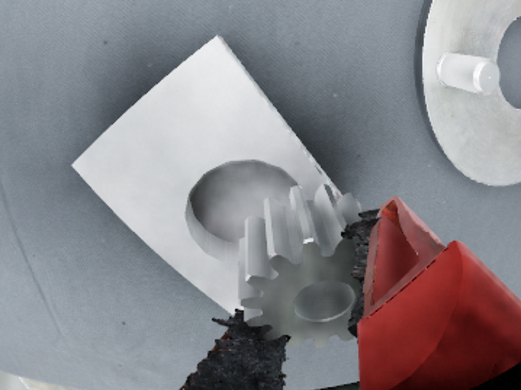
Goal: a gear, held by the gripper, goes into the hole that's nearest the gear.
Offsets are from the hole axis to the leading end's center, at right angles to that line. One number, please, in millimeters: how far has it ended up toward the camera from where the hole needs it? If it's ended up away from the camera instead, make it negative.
-3 mm
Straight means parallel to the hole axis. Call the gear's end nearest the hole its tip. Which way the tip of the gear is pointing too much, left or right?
It points too much to the right.
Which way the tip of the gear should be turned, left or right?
It should be turned to the left.
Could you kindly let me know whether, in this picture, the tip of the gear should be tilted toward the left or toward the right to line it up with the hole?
The tip should be tilted toward the left.
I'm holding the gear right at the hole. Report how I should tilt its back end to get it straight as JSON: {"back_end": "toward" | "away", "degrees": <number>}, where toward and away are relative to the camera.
{"back_end": "toward", "degrees": 2.9}
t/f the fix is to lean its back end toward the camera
true
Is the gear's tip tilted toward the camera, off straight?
Yes.
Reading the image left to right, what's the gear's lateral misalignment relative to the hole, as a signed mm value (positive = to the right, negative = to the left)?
+18 mm
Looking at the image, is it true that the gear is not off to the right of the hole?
No
